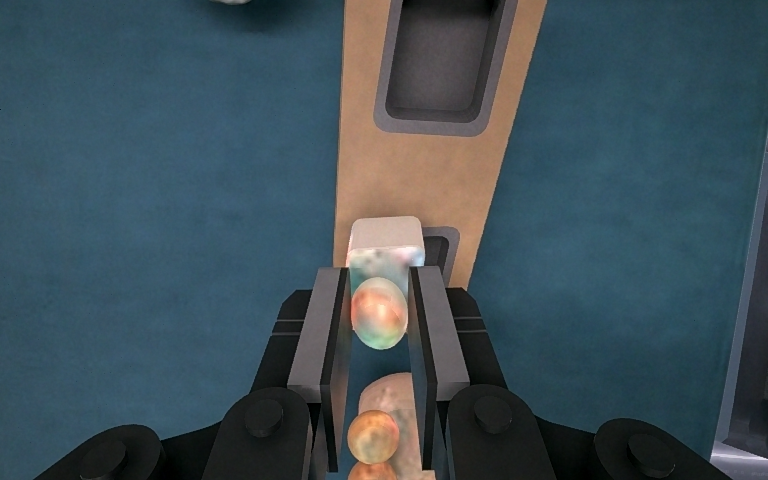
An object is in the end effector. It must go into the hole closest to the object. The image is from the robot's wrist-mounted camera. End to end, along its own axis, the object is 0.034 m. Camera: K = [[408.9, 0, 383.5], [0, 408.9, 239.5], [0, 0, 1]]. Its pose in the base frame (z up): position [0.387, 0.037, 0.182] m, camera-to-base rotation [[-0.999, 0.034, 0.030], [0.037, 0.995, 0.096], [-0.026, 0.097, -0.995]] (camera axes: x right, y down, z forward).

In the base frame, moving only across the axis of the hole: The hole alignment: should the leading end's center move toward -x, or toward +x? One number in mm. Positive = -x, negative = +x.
7.4

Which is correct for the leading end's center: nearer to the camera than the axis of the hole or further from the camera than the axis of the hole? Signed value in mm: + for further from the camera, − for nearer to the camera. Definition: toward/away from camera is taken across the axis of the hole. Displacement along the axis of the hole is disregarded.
-10.8

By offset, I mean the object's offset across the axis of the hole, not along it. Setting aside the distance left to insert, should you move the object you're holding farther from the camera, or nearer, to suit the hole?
Farther

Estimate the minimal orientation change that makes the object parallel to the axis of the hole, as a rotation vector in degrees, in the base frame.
[-4, 0, 0]

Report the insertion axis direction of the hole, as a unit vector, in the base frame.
[0.00, -0.46, -0.89]

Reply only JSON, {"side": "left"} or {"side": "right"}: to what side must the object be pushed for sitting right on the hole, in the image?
{"side": "right"}

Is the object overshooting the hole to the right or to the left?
left

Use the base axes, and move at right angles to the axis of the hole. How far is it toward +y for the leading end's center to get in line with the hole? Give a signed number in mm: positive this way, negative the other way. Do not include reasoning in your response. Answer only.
9.6

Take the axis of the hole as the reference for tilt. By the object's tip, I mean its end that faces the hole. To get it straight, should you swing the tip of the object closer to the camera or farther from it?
closer

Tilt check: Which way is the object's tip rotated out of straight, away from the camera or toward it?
The tip is rotated 4° away from the camera.

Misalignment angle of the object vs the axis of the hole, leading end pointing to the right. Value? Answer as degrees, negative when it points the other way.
0

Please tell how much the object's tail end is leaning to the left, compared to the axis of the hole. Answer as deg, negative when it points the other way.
0

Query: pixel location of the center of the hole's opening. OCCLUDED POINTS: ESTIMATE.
(404, 274)

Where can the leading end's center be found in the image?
(380, 254)

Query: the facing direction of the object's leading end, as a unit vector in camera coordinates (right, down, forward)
[0.01, -0.48, 0.88]

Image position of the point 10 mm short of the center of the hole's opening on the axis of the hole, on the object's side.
(406, 294)

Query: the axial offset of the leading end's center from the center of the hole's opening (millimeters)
3.5

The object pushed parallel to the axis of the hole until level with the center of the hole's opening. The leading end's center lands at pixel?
(380, 247)

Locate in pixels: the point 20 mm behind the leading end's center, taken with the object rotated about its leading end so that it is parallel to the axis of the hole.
(379, 297)
